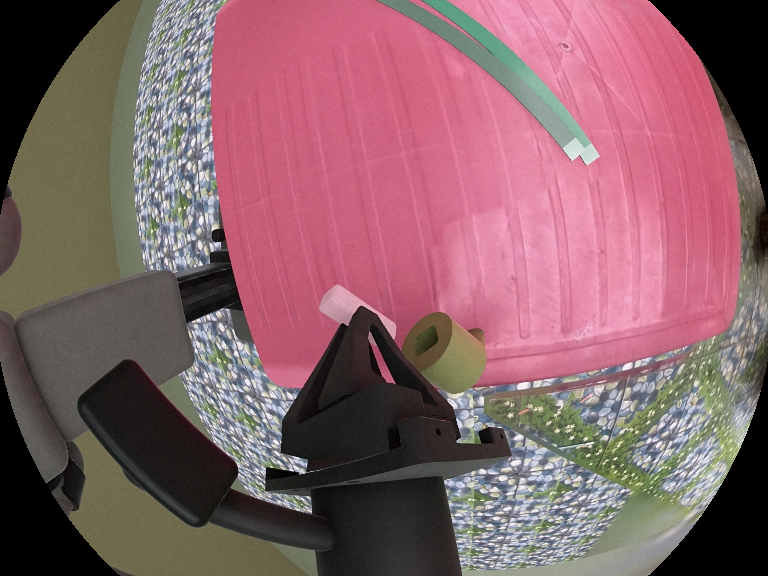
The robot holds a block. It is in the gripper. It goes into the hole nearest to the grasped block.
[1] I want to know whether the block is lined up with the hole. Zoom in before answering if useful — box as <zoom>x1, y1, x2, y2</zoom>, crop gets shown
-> <zoom>280, 220, 470, 410</zoom>
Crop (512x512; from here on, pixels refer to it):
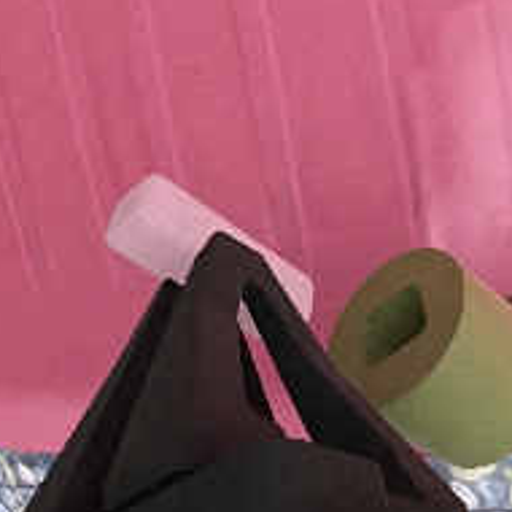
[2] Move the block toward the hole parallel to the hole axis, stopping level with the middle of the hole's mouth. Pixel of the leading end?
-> (366, 362)
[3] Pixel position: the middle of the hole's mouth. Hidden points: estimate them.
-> (391, 325)
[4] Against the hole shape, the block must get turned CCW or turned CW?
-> CCW
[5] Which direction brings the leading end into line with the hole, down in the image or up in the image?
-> Up
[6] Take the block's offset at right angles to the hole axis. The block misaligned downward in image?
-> Yes
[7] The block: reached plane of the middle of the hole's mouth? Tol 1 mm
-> No
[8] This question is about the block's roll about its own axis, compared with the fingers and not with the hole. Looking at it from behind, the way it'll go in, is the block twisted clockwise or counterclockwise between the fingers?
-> clockwise
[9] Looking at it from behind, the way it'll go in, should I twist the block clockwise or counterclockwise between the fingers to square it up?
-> counterclockwise
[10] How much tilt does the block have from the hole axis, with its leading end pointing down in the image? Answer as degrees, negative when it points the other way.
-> -1
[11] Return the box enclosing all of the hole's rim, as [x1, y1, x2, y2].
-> [358, 284, 426, 368]
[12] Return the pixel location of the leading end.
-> (292, 314)
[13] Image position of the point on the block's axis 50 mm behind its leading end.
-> (126, 204)
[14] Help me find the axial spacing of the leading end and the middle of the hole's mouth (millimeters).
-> 27 mm
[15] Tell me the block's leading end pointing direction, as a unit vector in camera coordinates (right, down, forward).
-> [0.73, 0.55, 0.41]
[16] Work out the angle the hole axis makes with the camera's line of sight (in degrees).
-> 53°
